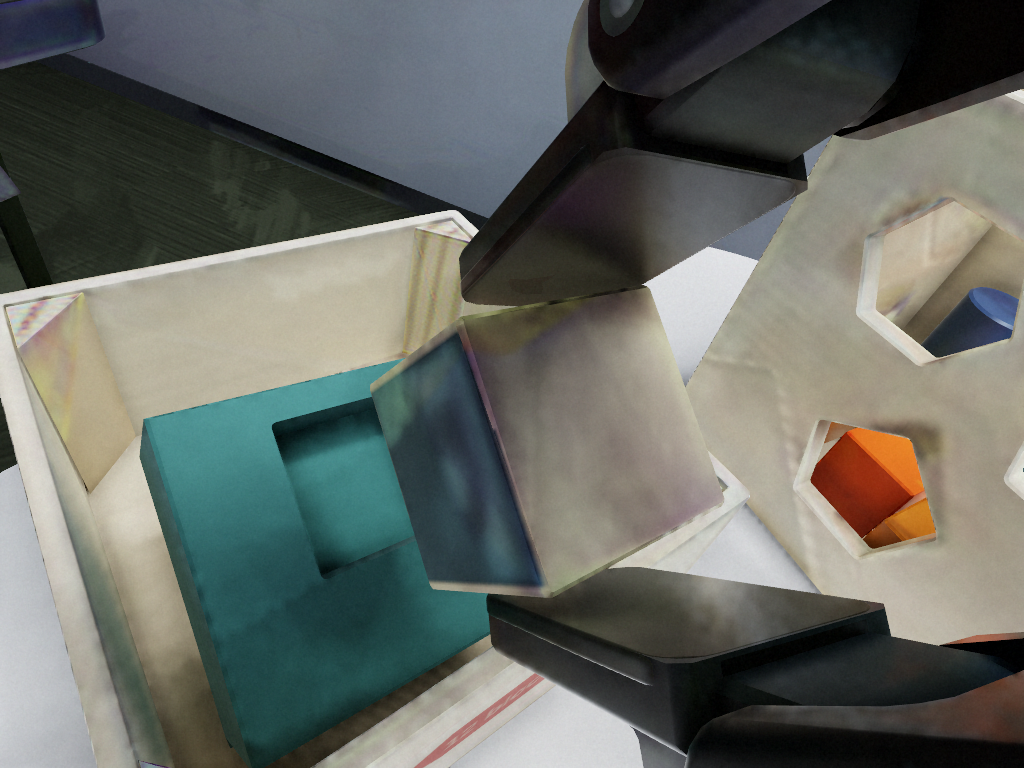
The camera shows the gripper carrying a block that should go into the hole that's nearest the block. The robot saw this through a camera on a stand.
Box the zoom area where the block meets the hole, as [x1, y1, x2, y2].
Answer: [240, 258, 750, 768]
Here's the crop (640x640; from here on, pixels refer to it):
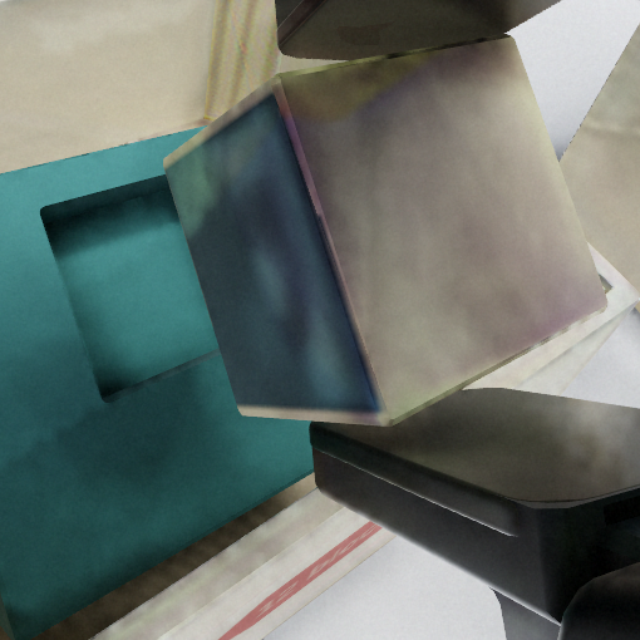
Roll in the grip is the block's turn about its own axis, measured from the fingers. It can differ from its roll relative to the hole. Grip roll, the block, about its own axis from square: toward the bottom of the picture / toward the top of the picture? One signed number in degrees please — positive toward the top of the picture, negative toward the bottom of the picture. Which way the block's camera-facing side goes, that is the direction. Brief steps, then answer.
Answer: Across its leading end, its midline runs from [271, 132] to [347, 368]
Square in the fingers, that would run from [295, 130] to [323, 375]
So it's rolled about 13° toward the bottom of the picture
Final answer: -13
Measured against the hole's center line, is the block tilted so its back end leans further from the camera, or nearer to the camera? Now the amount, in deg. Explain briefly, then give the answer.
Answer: If it were straight, the block would be seen about 31° from end-on
It's seen about 30° from end-on
Its back end leans 31 - 30 = 1° nearer to the camera, so its leading end points further from the camera
Final answer: nearer, 1 degree
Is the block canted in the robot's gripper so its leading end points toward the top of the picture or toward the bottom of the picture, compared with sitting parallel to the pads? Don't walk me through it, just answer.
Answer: down
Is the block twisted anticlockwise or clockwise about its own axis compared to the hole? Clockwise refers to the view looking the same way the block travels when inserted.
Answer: clockwise
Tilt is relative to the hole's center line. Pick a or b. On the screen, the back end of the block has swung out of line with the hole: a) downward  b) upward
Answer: a
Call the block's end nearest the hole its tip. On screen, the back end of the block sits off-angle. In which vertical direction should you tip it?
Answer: Up
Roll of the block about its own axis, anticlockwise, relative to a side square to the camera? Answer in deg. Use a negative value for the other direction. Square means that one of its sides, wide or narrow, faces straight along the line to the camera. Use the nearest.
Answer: 1
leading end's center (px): [309, 249]
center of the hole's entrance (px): [165, 272]
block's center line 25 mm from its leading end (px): [442, 208]
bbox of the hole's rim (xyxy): [37, 160, 278, 405]
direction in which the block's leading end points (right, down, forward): [-0.52, 0.25, 0.82]
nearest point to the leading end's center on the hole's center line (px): [292, 205]
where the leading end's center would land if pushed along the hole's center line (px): [177, 303]
